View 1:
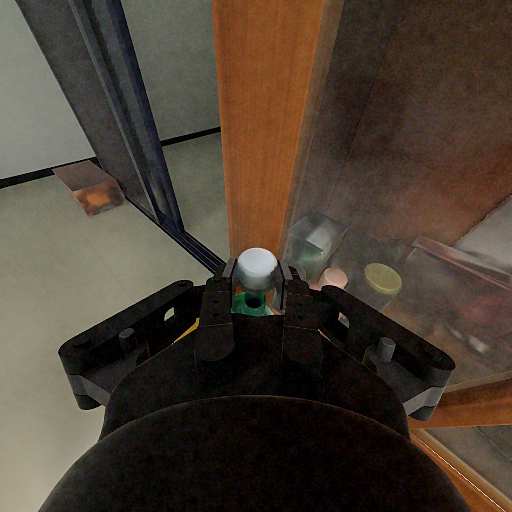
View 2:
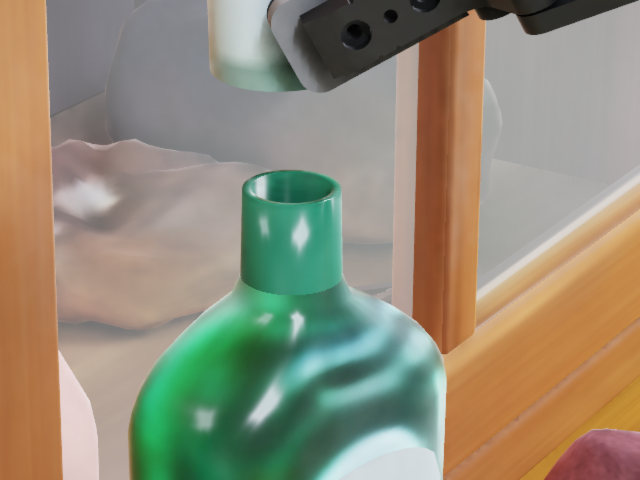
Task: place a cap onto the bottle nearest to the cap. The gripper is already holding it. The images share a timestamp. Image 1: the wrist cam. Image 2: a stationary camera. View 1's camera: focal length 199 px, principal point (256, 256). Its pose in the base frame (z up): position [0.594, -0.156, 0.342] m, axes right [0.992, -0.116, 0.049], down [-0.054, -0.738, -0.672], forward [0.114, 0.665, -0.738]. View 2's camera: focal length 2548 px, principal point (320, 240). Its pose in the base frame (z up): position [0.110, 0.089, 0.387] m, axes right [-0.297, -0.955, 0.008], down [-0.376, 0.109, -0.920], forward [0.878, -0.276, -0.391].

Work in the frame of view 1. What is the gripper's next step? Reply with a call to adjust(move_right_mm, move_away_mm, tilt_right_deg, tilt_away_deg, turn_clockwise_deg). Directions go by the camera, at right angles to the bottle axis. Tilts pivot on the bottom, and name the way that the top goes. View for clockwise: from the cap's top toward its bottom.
adjust(-0.2, -2.3, 1, -2, 0)
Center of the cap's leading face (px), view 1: (256, 279)
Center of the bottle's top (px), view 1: (254, 299)
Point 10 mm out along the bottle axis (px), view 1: (255, 293)
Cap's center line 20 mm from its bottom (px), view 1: (257, 263)
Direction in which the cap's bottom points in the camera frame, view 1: [-0.03, 0.69, 0.72]
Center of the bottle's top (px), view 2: (291, 187)
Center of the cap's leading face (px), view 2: (281, 66)
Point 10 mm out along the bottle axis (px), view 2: (291, 145)
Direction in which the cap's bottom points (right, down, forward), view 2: [0.02, 0.91, 0.41]
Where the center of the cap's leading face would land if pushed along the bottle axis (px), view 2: (281, 187)
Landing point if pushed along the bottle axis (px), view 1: (254, 296)
